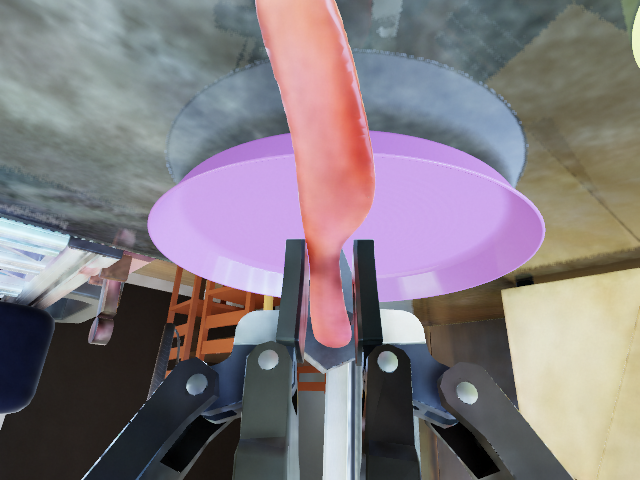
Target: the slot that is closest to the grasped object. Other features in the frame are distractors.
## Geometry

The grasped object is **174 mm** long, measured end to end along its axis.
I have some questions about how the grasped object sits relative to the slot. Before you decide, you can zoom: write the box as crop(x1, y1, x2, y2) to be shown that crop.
crop(260, 260, 400, 400)
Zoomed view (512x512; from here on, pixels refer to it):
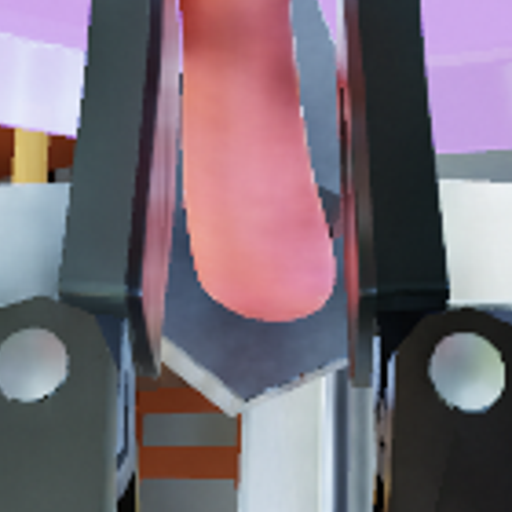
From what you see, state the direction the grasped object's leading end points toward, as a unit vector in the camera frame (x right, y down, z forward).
[0.04, 0.60, 0.80]
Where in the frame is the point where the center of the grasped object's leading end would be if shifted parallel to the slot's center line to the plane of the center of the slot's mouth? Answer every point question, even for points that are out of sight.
(267, 314)
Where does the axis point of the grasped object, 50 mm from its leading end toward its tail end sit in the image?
(261, 149)
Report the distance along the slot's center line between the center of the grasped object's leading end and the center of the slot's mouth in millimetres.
Can't tell exactly when looking along the axis: about 0 to 17 mm. A side view would help.
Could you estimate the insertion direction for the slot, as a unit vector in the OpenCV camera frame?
[-0.04, 0.39, 0.92]
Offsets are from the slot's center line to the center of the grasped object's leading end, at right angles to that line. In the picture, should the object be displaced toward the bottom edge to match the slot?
No
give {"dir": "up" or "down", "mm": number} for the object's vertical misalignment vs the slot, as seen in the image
{"dir": "down", "mm": 15.6}
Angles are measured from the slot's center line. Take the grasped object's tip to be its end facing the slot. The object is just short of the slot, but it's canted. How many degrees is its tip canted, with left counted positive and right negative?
-5°
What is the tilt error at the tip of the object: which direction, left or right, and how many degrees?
Right, 5°
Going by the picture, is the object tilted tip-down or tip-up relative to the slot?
tip-down
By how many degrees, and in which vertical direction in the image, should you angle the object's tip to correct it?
14° up
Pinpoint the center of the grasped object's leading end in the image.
(267, 314)
